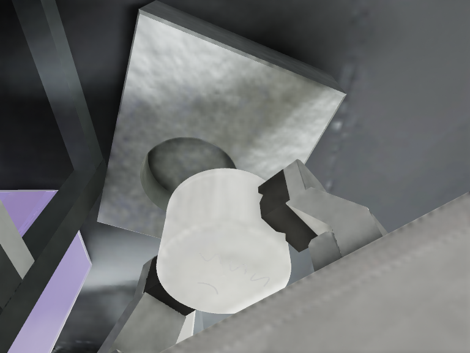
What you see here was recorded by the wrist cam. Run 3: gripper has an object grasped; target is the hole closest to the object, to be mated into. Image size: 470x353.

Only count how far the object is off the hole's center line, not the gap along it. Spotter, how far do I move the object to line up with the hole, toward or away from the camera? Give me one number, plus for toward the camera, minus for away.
-11.9 mm

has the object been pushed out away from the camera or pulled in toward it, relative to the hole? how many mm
pulled in toward the camera, 11.9 mm

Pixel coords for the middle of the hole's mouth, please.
[189, 181]

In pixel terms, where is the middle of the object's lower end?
[225, 216]

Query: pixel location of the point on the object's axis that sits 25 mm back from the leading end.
[223, 274]

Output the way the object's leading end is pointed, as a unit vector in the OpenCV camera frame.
[0.00, -0.56, 0.83]

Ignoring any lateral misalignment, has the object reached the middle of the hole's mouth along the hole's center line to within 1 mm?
no

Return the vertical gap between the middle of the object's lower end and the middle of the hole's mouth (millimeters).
35.0 mm

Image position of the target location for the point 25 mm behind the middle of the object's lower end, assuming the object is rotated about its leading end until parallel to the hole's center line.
[223, 274]

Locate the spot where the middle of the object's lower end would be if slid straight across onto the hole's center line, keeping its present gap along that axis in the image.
[178, 235]

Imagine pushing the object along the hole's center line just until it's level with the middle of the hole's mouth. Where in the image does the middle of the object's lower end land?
[227, 163]
